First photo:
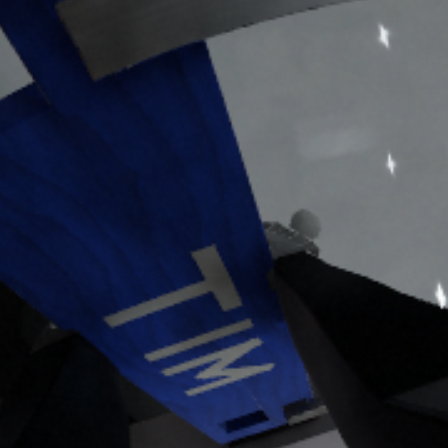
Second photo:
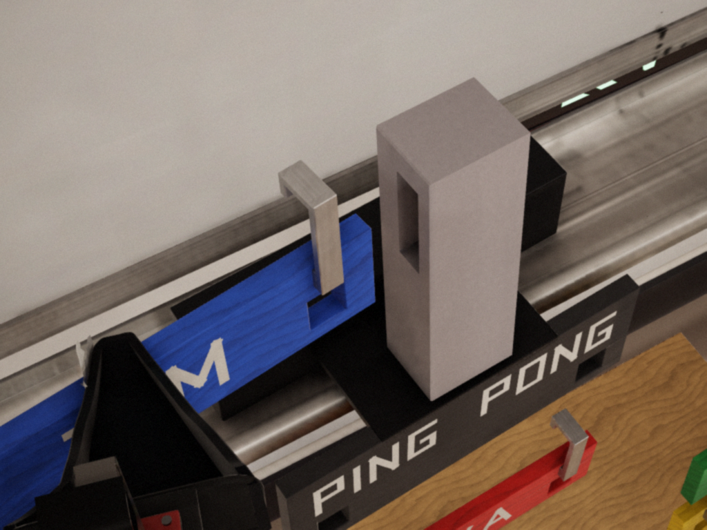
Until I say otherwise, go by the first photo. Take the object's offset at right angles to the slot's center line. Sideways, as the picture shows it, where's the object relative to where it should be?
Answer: Too far right

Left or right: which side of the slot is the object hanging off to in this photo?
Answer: right

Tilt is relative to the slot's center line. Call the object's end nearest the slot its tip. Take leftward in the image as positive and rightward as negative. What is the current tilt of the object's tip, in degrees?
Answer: 2°

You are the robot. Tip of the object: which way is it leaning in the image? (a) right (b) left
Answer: b

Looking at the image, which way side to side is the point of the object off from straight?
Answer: Left

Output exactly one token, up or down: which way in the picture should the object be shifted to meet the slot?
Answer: up

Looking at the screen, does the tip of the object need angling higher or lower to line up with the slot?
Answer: Lower

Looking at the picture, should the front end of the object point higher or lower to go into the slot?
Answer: lower

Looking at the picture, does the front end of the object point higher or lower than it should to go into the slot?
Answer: higher
